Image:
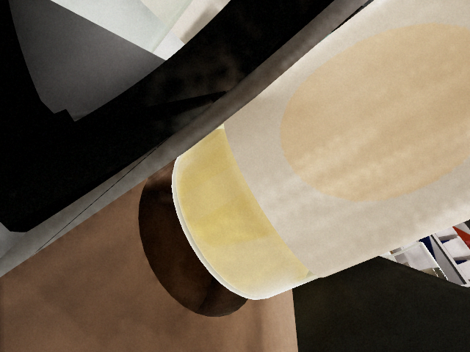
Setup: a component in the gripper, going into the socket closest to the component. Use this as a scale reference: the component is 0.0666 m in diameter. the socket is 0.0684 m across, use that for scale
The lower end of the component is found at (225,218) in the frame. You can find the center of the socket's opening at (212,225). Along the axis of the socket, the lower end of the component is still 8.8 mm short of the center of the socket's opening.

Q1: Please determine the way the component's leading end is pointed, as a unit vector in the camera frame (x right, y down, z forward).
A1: [-0.80, 0.52, 0.31]

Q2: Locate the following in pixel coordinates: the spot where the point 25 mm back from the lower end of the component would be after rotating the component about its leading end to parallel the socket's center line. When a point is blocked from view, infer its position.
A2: (274,192)

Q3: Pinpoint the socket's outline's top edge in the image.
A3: (180,159)

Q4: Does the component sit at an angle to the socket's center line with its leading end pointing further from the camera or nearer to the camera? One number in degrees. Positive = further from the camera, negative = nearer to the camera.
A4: -9

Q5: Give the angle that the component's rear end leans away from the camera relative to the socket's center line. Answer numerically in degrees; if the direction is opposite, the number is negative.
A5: 9

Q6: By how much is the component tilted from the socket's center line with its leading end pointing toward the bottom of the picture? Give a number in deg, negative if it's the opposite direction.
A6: 3

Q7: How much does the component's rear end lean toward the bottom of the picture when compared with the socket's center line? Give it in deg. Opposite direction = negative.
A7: -3

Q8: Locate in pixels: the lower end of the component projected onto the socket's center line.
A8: (226,218)

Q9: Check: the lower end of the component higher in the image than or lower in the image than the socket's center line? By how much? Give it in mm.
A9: 0.3 mm higher
